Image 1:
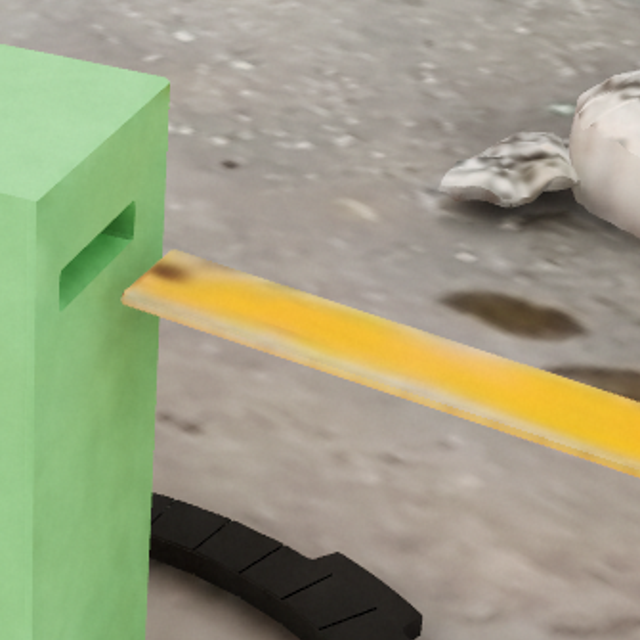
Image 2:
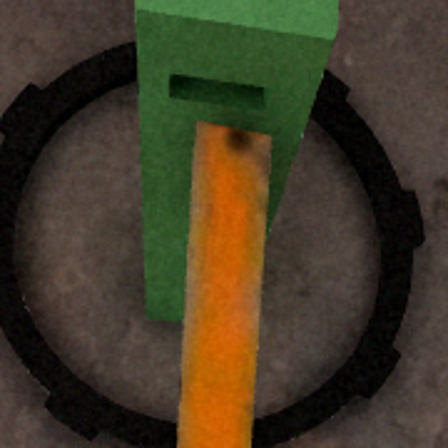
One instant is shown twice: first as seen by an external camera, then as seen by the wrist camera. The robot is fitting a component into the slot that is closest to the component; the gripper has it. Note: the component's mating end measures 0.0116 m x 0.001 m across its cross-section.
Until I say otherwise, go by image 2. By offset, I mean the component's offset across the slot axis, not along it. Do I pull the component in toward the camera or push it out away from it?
Pull it in toward the camera, 2.5 mm.
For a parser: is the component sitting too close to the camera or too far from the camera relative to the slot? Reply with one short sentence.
It is too far from the camera.
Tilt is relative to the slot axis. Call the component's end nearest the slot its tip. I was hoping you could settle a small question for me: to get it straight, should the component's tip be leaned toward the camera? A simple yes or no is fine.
No
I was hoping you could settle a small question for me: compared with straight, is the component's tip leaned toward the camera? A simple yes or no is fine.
Yes
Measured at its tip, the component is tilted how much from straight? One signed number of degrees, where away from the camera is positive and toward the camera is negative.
-6.3°
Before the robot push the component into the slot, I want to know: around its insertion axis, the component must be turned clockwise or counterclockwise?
Counterclockwise
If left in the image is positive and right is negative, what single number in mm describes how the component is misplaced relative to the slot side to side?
-2.5 mm
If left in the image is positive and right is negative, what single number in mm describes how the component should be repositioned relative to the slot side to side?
+2.5 mm
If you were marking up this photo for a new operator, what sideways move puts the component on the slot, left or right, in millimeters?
Left, 2.5 mm
